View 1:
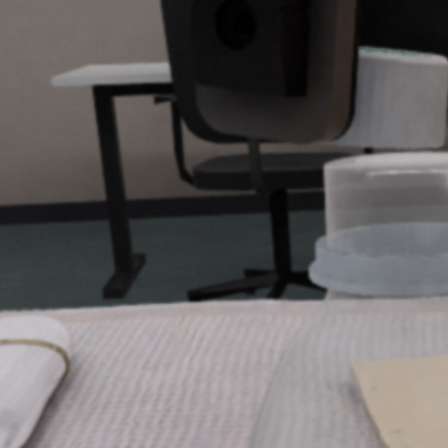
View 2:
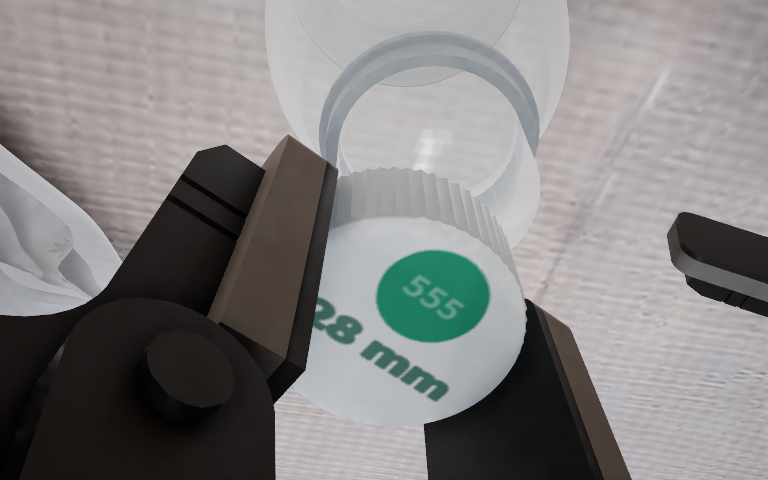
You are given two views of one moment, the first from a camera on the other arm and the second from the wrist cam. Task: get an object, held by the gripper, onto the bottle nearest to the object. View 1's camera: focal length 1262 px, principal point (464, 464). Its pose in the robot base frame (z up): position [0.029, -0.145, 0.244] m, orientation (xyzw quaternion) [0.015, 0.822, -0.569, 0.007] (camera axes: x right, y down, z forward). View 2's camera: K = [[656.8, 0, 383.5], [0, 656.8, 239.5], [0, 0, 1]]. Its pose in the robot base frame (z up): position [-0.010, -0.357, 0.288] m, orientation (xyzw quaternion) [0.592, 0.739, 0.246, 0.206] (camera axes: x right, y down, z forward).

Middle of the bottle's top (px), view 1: (409, 162)
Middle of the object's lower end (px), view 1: (343, 136)
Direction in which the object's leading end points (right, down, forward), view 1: [-0.09, 0.94, 0.33]
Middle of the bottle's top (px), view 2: (436, 200)
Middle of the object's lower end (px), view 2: (391, 273)
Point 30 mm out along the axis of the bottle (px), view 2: (452, 386)
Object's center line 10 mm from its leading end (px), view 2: (391, 321)
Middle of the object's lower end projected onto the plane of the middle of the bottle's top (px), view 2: (391, 255)
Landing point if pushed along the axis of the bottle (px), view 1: (345, 161)
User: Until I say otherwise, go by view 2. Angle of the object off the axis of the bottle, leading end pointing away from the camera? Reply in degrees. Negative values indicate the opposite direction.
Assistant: 7
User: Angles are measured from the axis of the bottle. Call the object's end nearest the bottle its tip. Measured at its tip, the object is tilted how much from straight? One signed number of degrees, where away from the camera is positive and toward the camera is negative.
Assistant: +7°
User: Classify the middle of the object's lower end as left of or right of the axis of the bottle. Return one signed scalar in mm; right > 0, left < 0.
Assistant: -6.1
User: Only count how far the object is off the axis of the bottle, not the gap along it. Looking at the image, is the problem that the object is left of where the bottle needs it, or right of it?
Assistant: It's left of it.
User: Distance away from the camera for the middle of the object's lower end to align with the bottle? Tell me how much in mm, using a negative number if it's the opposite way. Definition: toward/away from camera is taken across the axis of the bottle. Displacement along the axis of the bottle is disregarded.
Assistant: -8.7
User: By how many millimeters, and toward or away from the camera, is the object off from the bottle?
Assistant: 8.7 mm away from the camera.
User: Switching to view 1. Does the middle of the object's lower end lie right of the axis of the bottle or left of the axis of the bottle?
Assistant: Left
